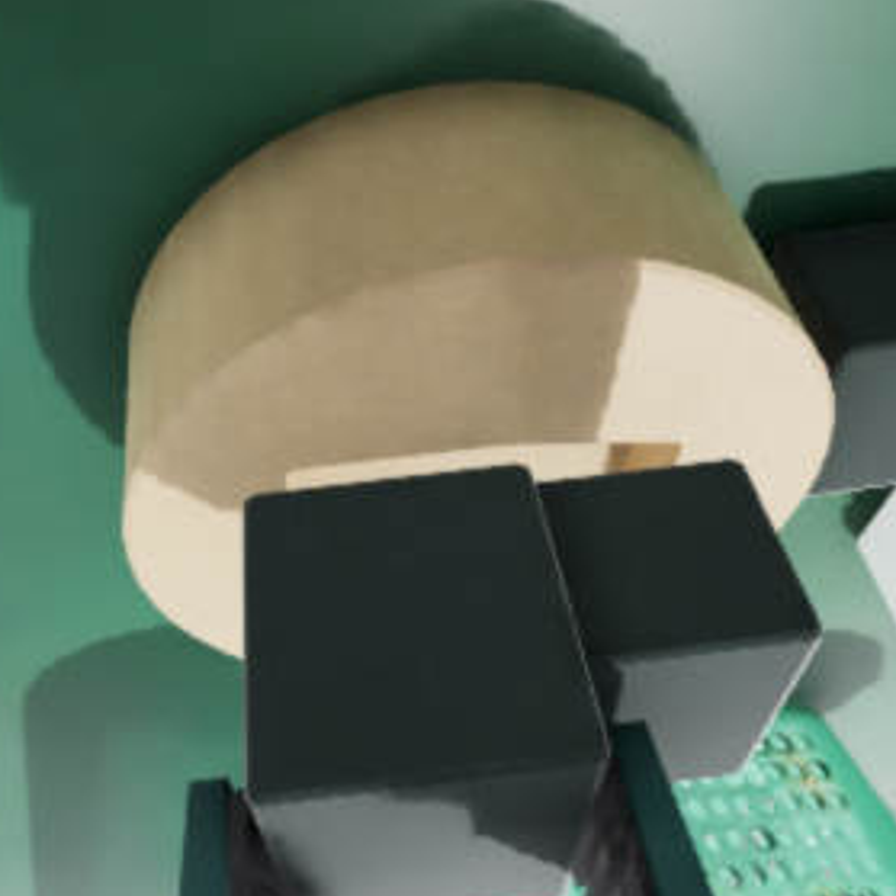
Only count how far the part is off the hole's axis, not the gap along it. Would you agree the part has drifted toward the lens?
Yes

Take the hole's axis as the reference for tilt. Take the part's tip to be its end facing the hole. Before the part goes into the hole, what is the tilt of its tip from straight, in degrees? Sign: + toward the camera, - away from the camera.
-5°

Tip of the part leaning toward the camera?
No

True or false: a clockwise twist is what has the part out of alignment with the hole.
False

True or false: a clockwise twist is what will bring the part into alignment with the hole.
True

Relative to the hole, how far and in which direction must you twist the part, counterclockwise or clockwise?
Twist it 2° clockwise.
